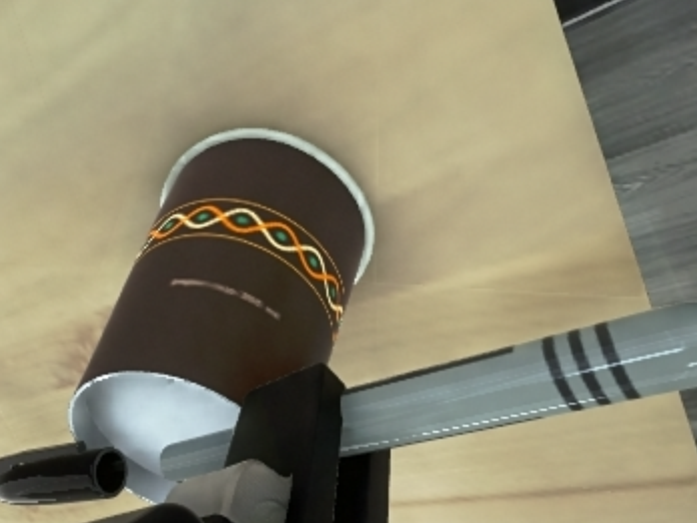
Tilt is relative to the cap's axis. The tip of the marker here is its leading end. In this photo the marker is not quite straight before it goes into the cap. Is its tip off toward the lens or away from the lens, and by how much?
Away from the lens, 10°

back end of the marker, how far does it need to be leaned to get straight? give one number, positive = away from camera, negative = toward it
+10°

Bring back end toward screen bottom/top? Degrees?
Toward screen bottom, 3°

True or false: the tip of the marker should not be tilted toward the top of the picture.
False

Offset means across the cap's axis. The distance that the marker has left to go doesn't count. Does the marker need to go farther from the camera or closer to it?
Closer to the camera, by 2 mm.

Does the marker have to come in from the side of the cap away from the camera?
Yes
